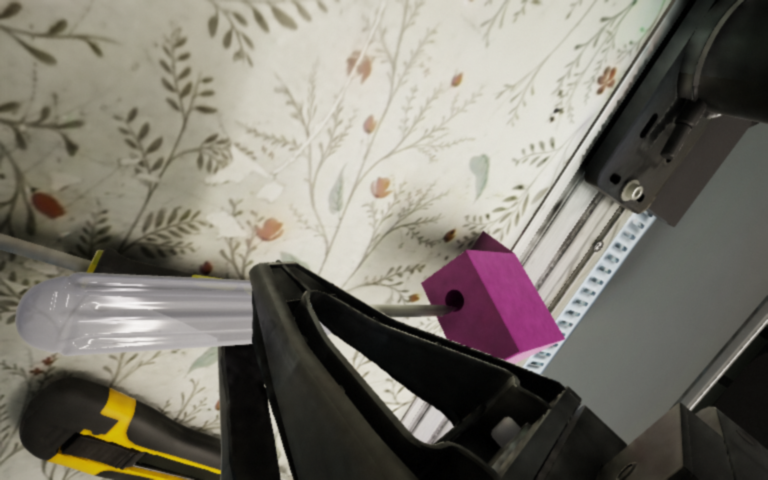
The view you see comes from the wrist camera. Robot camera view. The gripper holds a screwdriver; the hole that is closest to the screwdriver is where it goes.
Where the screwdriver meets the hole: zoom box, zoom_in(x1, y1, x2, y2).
zoom_in(400, 250, 520, 370)
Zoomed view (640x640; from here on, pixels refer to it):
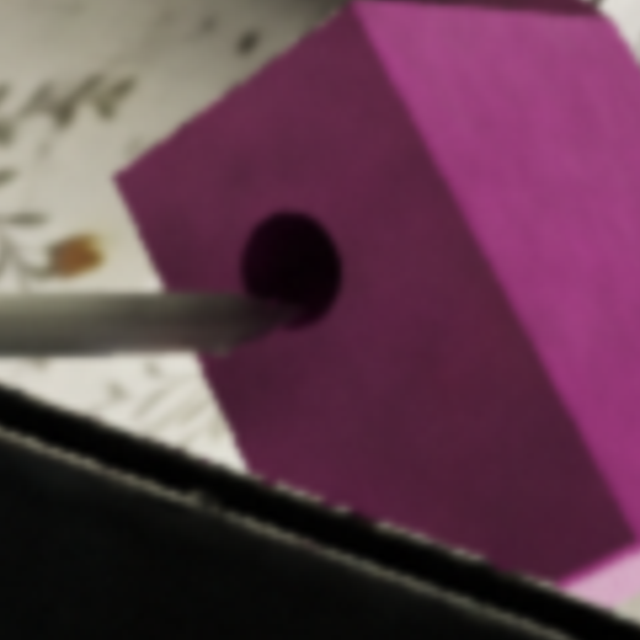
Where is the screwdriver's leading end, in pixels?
(281, 322)
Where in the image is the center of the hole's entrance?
(290, 270)
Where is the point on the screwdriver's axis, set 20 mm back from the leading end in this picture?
(137, 323)
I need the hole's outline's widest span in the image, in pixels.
119 px
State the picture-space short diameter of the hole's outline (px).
99 px
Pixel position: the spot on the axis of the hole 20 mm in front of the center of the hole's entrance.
(152, 281)
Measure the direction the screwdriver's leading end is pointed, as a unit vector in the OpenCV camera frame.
[0.67, 0.12, 0.74]
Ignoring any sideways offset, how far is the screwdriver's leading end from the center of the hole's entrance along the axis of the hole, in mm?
11.2 mm
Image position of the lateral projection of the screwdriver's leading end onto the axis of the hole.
(216, 276)
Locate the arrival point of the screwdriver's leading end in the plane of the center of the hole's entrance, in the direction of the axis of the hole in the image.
(355, 314)
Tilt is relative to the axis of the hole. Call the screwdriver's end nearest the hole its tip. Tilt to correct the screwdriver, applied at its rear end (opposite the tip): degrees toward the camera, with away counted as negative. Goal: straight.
-2°
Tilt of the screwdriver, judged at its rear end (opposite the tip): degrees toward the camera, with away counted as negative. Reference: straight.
2°
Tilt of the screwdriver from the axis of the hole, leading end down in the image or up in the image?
down
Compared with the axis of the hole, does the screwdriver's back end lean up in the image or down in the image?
up
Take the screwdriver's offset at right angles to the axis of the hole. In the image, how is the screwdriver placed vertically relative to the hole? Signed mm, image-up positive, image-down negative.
-4.3 mm
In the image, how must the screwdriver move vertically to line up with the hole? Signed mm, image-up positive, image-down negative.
+4.3 mm
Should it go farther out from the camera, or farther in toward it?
Farther out from the camera, 6.0 mm.
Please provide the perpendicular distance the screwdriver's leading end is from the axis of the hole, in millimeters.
7.4 mm
